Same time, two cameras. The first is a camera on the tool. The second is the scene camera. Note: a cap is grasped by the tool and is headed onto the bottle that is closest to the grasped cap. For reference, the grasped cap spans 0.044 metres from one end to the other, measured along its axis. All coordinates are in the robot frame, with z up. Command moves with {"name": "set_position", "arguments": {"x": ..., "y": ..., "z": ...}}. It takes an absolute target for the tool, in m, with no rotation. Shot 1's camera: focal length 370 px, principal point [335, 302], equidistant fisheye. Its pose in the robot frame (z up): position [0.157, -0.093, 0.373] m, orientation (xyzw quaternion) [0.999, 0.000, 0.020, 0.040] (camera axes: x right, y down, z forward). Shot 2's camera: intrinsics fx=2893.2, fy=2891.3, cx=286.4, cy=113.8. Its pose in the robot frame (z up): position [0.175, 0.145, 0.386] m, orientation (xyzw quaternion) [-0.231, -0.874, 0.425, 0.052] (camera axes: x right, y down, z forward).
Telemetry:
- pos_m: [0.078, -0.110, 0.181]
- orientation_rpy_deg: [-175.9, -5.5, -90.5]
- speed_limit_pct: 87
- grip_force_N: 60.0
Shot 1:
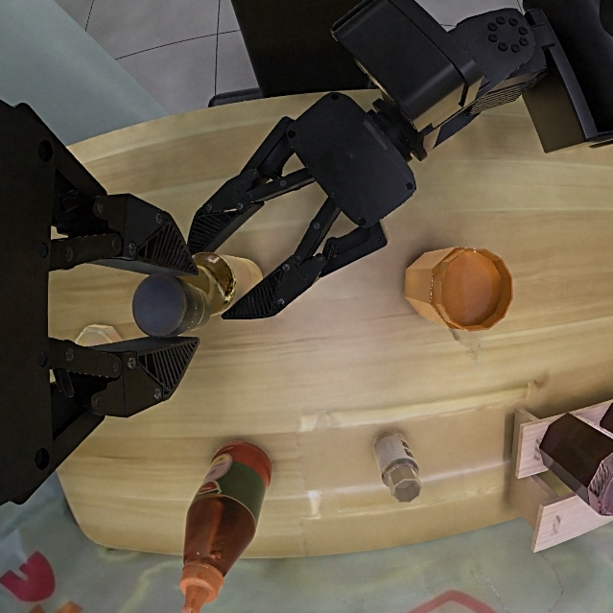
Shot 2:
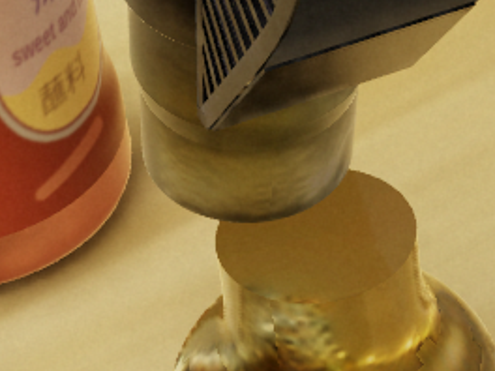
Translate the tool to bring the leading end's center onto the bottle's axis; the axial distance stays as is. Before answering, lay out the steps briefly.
Now at [0.078, -0.110, 0.181]
Move by [-0.002, 0.014, 0.000]
x: 0.078 - 0.002 = 0.076
y: -0.110 + 0.014 = -0.096
z: 0.181 + 0.000 = 0.181
Final answer: {"name": "set_position", "arguments": {"x": 0.076, "y": -0.096, "z": 0.181}}
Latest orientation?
[-175.9, -5.5, -90.5]
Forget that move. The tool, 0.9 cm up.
{"name": "set_position", "arguments": {"x": 0.078, "y": -0.110, "z": 0.190}}
